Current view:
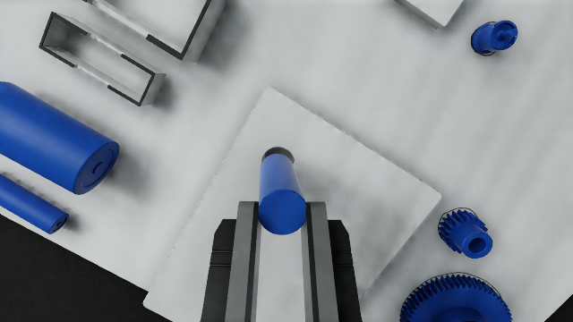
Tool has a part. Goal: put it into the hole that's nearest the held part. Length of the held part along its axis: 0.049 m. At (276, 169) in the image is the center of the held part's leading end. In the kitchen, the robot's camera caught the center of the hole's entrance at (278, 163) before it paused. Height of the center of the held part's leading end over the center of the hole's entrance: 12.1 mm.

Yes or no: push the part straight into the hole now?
No. Tilt the part's rear end 6° to the left, pivoting on its leading end. Then guide it straight in.
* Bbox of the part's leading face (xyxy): [259, 153, 293, 185]
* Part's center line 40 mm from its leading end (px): (281, 202)
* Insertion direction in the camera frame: [0.04, -0.26, 0.97]
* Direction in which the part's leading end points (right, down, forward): [-0.07, -0.25, 0.96]
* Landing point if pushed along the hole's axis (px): (278, 163)
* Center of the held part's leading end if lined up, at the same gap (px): (276, 169)
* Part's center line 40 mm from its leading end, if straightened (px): (268, 202)
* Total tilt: 7°
